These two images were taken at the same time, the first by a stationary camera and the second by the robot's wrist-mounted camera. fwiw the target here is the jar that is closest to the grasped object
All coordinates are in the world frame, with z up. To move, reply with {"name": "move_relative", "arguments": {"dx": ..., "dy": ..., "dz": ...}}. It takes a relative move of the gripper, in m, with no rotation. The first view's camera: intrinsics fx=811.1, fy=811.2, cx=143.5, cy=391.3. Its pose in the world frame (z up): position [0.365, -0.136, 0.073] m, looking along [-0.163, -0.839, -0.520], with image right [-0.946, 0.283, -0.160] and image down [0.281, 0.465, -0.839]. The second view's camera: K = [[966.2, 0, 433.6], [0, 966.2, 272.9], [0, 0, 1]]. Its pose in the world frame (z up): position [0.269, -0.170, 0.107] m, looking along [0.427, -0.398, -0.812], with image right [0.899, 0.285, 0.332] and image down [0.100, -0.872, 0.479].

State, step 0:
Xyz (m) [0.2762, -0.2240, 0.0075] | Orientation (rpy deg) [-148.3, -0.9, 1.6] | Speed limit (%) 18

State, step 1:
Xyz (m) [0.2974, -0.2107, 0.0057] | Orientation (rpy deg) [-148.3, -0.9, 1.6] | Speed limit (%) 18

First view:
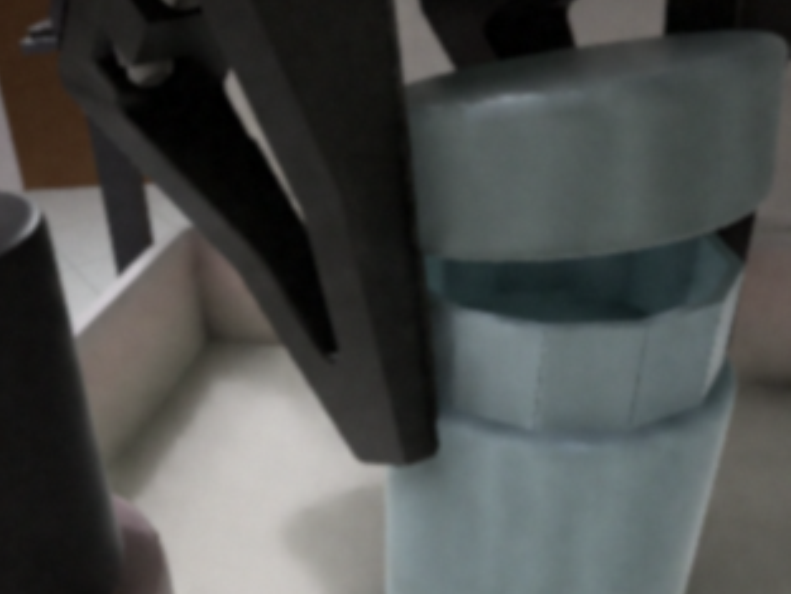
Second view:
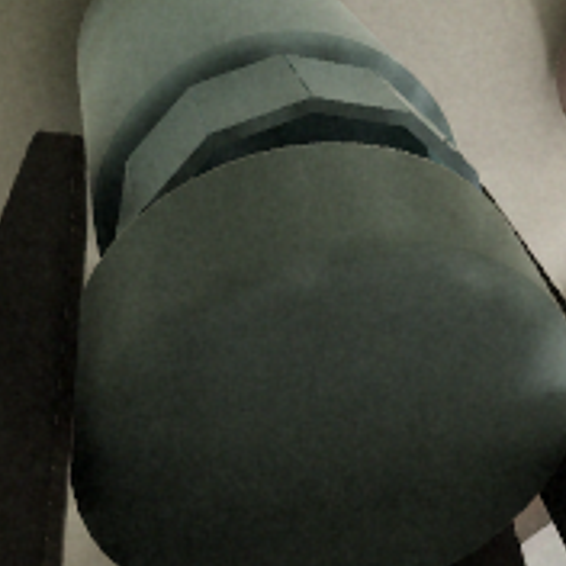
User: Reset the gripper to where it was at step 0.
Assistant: {"name": "move_relative", "arguments": {"dx": -0.0212, "dy": -0.0133, "dz": 0.0018}}

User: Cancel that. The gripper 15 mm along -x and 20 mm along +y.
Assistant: {"name": "move_relative", "arguments": {"dx": -0.0150, "dy": 0.0200, "dz": 0.0000}}

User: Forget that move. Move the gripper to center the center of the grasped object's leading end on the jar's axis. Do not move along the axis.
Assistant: {"name": "move_relative", "arguments": {"dx": 0.0013, "dy": 0.0034, "dz": 0.0000}}
